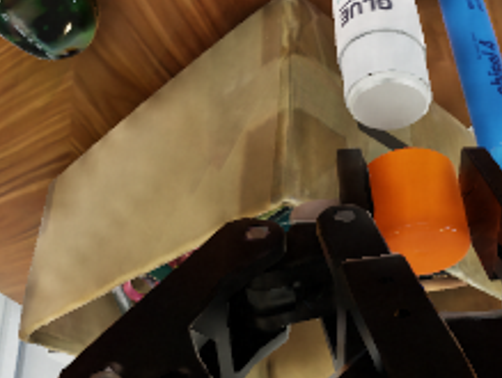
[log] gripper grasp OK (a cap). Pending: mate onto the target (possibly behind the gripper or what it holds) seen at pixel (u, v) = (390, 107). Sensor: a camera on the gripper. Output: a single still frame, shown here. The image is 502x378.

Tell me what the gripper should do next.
Tilt the cap's back end 3.6° farther from the camera, pivoting on its leading end. Move the cap 2.2 mm left and 14.6 mm closer to the camera. Then slide it straight on.
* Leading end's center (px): (408, 177)
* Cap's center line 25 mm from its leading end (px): (418, 253)
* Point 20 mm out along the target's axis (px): (398, 166)
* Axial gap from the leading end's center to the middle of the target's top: 14.5 mm
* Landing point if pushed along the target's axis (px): (402, 137)
